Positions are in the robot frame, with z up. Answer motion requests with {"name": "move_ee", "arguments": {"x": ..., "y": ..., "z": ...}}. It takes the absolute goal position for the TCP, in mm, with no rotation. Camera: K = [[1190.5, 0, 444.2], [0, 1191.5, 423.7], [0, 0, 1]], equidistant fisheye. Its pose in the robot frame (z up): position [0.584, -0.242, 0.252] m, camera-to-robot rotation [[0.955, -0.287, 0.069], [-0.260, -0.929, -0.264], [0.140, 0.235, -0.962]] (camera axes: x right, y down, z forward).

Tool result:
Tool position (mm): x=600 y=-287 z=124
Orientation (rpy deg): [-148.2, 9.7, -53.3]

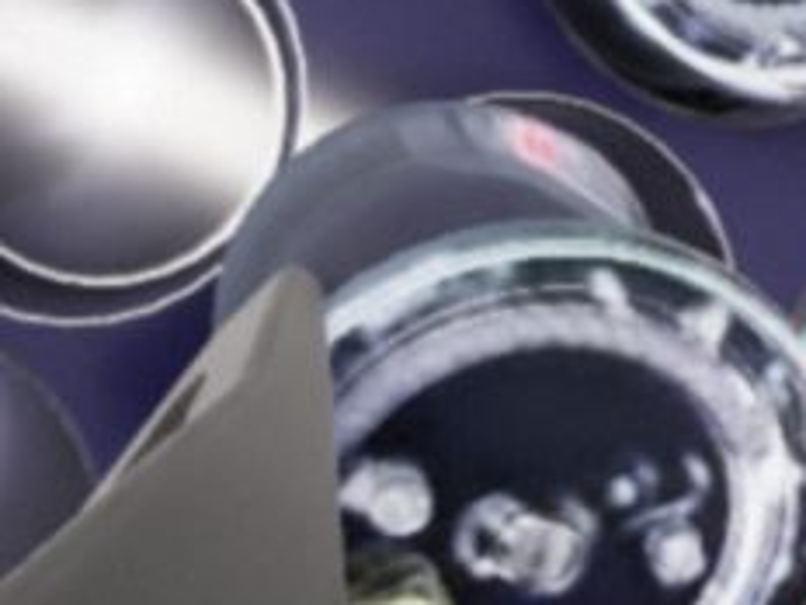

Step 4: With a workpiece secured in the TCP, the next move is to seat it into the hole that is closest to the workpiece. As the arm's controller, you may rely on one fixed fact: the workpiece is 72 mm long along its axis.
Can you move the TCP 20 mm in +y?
{"name": "move_ee", "arguments": {"x": 600, "y": -267, "z": 124}}
